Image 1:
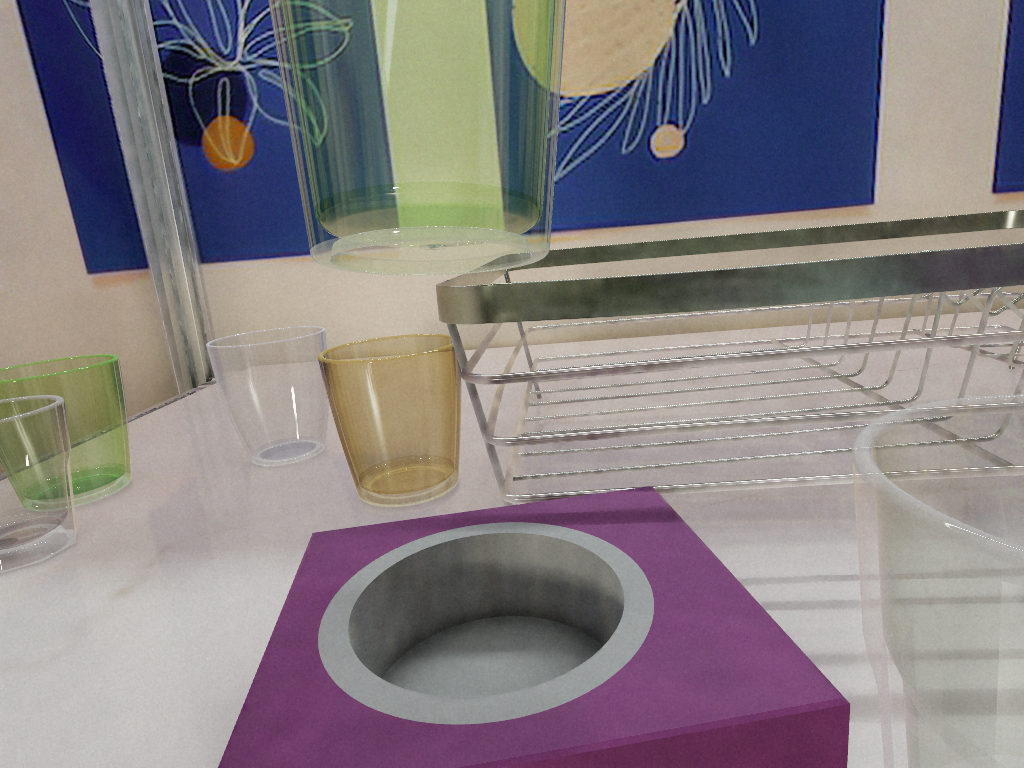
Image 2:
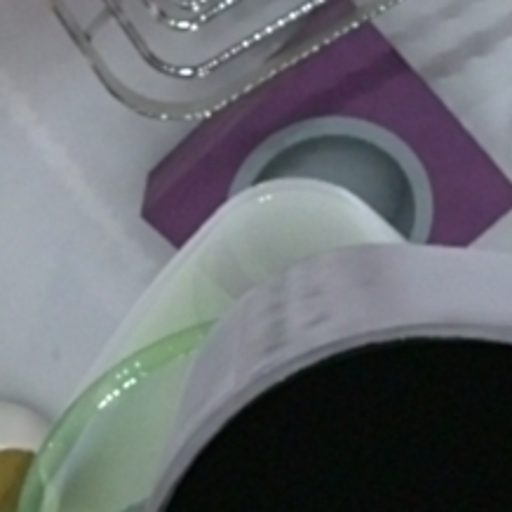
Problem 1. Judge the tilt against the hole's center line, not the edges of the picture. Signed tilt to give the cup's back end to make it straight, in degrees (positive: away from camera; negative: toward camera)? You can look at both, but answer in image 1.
-11°

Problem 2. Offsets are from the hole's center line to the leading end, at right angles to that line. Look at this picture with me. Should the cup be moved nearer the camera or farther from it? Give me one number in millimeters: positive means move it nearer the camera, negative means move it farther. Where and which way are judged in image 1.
+27.2 mm

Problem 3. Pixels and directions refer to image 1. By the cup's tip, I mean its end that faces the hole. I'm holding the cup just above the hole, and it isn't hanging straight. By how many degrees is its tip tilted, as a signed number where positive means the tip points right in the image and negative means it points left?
-4°

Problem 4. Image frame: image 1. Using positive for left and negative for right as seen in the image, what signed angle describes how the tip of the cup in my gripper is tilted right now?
4°

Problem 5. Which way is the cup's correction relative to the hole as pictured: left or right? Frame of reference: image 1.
Right

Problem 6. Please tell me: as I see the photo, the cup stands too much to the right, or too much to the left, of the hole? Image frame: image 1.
Too much to the left

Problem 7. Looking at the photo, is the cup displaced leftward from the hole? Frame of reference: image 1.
Yes
